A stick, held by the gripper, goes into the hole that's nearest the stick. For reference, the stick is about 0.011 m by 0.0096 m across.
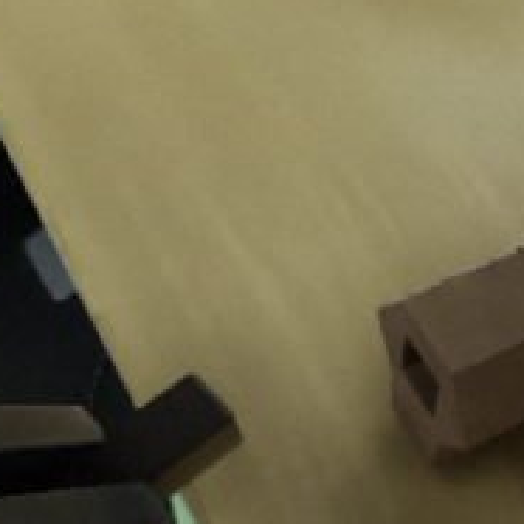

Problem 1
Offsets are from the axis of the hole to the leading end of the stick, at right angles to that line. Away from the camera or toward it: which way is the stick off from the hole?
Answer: toward

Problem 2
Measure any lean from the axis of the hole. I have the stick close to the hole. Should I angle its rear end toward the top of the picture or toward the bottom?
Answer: Top

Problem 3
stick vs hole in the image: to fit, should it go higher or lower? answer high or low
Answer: low

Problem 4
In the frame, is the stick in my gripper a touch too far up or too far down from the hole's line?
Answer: up
